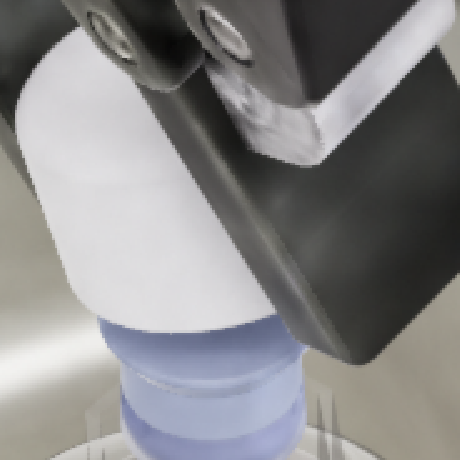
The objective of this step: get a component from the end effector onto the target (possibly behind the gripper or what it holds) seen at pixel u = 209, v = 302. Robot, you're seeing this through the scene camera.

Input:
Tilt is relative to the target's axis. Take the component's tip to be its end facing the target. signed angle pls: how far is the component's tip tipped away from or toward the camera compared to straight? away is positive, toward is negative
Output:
-7.6°
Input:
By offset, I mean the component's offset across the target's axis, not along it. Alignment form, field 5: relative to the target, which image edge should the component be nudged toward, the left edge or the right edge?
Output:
Left edge
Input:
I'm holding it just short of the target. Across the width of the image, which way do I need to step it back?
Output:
To the left.
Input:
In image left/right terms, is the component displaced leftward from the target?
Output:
No
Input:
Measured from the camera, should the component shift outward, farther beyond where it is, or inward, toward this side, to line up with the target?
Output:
Inward
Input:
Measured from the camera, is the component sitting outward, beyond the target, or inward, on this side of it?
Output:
Outward
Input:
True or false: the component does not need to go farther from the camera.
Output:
True
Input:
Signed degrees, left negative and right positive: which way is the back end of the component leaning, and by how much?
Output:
-14.5°
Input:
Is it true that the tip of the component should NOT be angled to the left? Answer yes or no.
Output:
no
